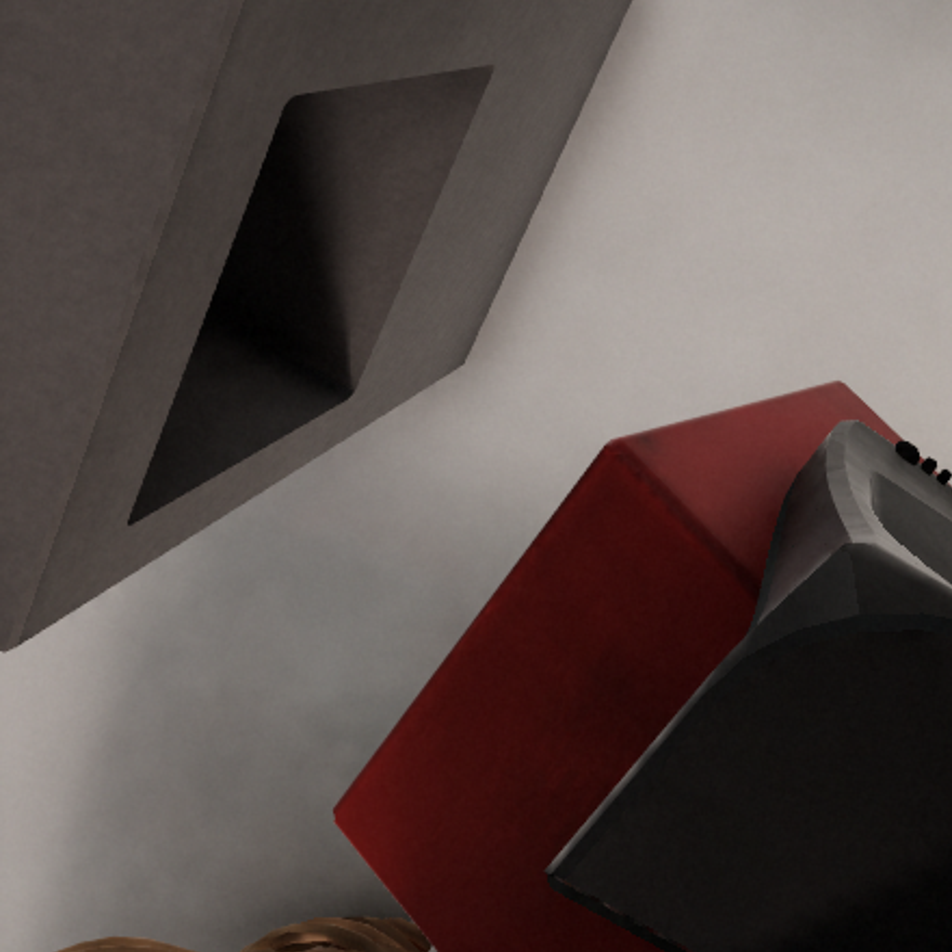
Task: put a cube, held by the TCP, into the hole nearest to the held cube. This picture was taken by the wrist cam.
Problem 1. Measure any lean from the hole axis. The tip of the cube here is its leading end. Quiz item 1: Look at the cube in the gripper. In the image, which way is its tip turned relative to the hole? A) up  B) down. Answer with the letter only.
A

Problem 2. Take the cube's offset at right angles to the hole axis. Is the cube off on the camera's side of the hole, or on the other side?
the camera's side

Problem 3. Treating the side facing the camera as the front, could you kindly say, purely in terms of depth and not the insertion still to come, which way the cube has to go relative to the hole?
Toward the back

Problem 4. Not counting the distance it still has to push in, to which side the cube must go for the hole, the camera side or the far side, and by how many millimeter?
To the far side, 16.8 mm.

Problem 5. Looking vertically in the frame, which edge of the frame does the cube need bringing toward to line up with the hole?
The top edge

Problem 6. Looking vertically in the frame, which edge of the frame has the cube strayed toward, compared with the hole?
The bottom edge

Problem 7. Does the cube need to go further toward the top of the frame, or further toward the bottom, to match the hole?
Further toward the top

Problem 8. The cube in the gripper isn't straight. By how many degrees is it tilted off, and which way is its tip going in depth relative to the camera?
10°, tip away from the camera

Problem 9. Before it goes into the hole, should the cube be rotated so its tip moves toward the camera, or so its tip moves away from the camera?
It should be rotated so its tip moves toward the camera.

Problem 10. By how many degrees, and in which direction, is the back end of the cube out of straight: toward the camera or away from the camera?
10°, toward the camera
